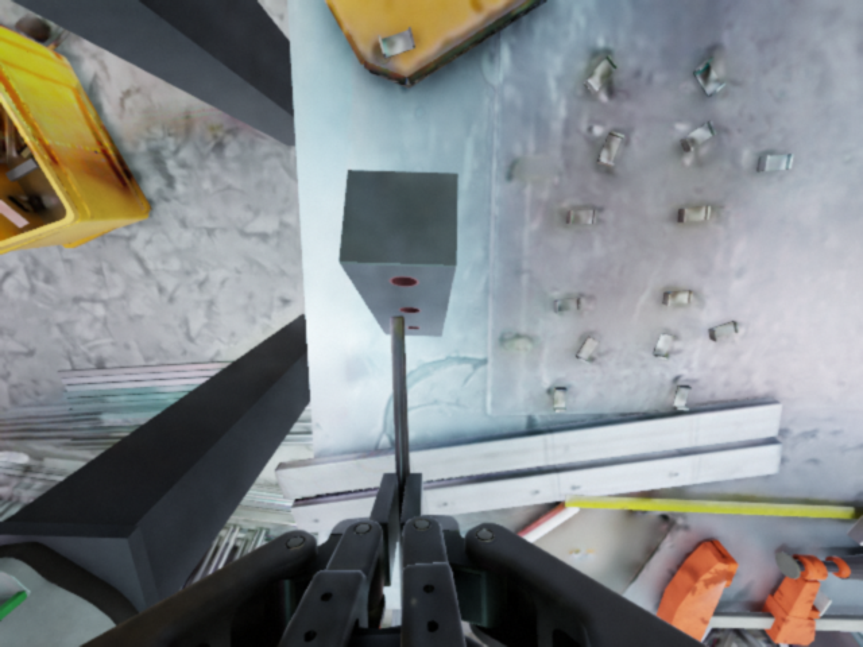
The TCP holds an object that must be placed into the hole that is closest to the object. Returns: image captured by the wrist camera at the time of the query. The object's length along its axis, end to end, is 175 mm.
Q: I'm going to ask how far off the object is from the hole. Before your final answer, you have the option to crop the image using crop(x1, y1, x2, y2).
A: crop(310, 290, 450, 430)
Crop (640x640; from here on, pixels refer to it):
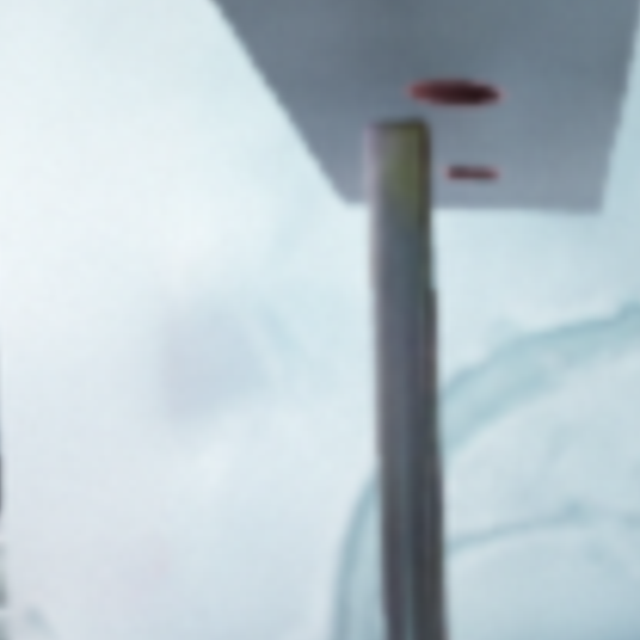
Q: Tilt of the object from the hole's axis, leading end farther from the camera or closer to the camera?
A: Closer
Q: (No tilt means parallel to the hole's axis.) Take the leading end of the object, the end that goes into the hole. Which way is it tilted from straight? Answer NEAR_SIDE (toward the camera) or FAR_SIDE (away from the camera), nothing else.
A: NEAR_SIDE
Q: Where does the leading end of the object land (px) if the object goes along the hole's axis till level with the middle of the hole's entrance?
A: [398, 89]
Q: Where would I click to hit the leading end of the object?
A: [397, 120]
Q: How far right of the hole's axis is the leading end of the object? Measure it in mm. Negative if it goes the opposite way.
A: -5.2
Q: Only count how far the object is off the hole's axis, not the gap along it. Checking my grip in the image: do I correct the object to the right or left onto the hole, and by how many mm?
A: Right, 5.2 mm
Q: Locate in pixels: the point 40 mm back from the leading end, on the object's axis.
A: [412, 551]
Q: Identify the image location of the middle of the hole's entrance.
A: [455, 93]
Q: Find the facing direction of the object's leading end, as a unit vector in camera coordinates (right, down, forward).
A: [-0.03, -1.00, -0.03]
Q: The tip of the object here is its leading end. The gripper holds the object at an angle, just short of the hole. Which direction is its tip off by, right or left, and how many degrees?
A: Left, 5 degrees
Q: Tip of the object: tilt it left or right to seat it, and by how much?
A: Right by 5°
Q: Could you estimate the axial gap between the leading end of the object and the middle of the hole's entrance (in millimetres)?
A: 2.9 mm
